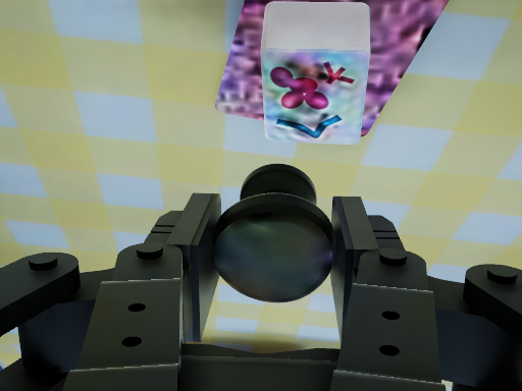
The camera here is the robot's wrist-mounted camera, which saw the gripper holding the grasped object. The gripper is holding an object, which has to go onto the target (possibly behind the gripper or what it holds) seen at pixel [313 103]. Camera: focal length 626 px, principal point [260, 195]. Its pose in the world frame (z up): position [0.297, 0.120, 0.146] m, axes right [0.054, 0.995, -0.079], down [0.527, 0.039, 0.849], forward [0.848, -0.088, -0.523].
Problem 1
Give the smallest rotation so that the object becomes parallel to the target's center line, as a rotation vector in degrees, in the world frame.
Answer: [2, 23, 0]
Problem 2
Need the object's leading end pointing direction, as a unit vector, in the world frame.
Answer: [0.40, -0.04, -0.92]
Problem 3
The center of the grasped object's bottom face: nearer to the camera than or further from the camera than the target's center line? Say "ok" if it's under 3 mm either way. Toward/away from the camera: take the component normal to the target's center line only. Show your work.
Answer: Leading end at [278, 194], target at [313, 103]
Gap along the axis ≈ 31.2 mm
Pushed straight on, it lands at [285, 106]
Its miss has a component of 5.1 px further from the camera
Scale that way ≈ 2.17 px/mm
Offset = 5.1 / 2.17 = 2.4 mm
Answer: ok
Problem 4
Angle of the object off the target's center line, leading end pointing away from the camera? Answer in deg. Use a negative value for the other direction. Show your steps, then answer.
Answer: If it were straight, the object would be seen about 58° from end-on
It's seen about 35° from end-on
Its tail end leans 58 - 35 = 23° nearer to the camera, so its leading end points further from the camera
Answer: 23
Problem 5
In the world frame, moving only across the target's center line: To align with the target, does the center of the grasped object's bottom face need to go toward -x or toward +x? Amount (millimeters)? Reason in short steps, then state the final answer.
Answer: Move to the right ≈ 8.2 mm, along [0.04, 1.00, 0.00]
Move further from the camera ≈ -2.4 mm, along [1.00, -0.04, 0.00]
x: 8.2 × 0.04 + -2.4 × 1.0 = -2.1 mm
Answer: -x, 2.1 mm
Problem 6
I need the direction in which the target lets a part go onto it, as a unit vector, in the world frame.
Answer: [0.00, 0.00, -1.00]
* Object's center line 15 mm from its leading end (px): [276, 227]
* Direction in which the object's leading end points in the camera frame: [0.05, -0.57, 0.82]
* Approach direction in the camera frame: [0.08, -0.85, 0.52]
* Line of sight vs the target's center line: 50 degrees
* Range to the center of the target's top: 18.9 cm
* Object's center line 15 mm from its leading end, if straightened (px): [275, 242]
